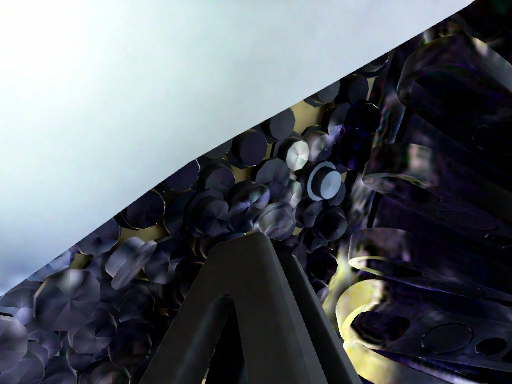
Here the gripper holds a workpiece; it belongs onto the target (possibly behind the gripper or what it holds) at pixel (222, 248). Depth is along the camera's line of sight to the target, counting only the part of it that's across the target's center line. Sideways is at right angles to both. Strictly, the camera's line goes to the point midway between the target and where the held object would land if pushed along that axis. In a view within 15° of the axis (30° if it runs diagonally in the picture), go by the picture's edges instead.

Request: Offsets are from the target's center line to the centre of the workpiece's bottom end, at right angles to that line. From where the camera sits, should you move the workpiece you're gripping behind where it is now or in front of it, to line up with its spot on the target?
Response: Behind
